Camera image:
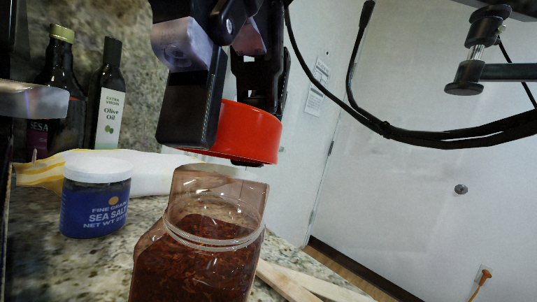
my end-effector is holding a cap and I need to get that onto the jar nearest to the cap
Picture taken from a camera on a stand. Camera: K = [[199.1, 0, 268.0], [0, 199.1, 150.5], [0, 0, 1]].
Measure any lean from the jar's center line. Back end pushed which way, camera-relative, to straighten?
Toward the camera.
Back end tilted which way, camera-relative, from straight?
Away from the camera.
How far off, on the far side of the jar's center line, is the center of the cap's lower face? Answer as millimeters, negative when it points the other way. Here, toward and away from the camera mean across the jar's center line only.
-2.2
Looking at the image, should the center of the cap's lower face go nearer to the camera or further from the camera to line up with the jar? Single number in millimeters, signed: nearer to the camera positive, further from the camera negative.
-2.2
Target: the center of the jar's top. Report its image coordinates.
[224, 176]
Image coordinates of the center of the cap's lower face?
[223, 157]
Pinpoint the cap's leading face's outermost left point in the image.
[165, 146]
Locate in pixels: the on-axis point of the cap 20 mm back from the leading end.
[230, 120]
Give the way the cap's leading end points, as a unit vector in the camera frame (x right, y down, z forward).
[-0.16, 0.98, -0.12]
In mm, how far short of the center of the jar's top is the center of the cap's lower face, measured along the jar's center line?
10.9 mm
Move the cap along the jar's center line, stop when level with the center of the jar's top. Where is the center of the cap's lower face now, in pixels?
[219, 177]
